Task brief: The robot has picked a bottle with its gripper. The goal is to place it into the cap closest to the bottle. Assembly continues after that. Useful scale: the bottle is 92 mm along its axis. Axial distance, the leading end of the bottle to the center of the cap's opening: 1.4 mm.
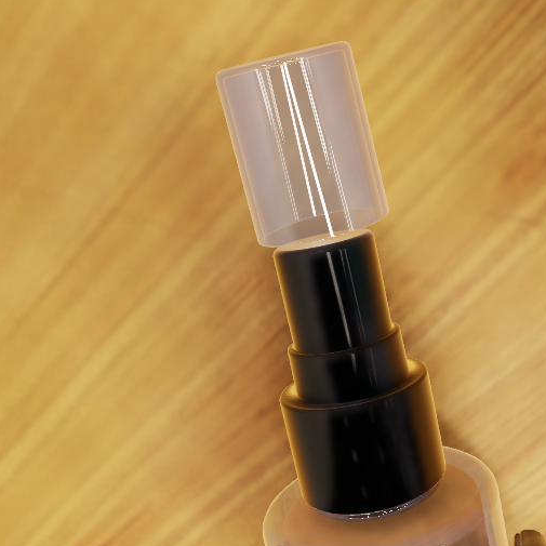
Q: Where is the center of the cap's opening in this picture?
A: (323, 226)
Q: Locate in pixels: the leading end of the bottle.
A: (322, 239)
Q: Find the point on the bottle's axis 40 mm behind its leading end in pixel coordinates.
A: (376, 492)
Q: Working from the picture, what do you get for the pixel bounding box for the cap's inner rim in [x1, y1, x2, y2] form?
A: [264, 208, 382, 245]
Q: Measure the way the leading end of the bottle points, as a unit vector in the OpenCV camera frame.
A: [-0.20, -0.96, -0.22]
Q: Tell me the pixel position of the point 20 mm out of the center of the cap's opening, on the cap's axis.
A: (354, 351)
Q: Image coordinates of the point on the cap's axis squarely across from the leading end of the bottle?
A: (326, 235)
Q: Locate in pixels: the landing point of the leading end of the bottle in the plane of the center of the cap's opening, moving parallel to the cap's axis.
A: (319, 229)
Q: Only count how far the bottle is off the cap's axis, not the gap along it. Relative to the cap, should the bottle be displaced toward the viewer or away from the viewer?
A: Away from the viewer
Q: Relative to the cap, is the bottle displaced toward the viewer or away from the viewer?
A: Toward the viewer
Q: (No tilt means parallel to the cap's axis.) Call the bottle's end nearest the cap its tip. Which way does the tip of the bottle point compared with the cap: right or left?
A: Right
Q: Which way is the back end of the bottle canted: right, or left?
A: It's canted left.
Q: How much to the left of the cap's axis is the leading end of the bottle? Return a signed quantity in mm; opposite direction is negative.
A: 1
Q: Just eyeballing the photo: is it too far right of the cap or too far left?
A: It's too far left.
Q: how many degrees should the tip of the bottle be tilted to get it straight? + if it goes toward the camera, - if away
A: +4.9°
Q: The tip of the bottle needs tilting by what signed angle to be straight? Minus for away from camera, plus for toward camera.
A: +4.9°
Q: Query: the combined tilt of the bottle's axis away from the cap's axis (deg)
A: 5.2°
